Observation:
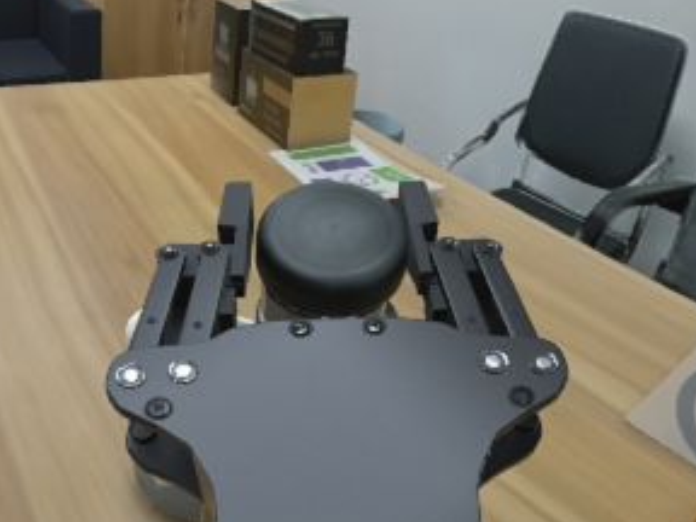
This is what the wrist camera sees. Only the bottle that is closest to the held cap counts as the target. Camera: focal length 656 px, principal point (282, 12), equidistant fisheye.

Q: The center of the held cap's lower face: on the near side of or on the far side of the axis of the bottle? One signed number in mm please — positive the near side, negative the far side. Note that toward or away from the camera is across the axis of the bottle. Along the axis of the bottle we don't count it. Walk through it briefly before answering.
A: Leading end at (330, 259), bottle at (326, 283)
Gap along the axis ≈ 8.0 mm
Pushed straight on, it lands at (327, 282)
Its miss has a component of 1.0 px to the far side
Scale that way ≈ 1.97 px/mm
Offset = 1.0 / 1.97 = 0.5 mm
Answer: -0.5

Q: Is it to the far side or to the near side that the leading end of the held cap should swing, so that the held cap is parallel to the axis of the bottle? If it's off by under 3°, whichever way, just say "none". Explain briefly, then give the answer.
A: If it were straight, the held cap would be seen about 58° from end-on
It's seen about 41° from end-on
Its top leans 58 - 41 = 17° to the near side, so its leading end points to the far side
Answer: Near side

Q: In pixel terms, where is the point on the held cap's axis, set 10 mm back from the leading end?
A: (333, 234)

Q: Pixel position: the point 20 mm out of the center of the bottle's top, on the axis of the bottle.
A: (334, 222)

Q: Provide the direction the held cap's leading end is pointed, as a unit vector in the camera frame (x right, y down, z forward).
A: [-0.03, 0.88, 0.47]

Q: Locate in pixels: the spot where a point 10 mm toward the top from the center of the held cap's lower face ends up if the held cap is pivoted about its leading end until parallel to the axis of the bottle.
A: (335, 228)
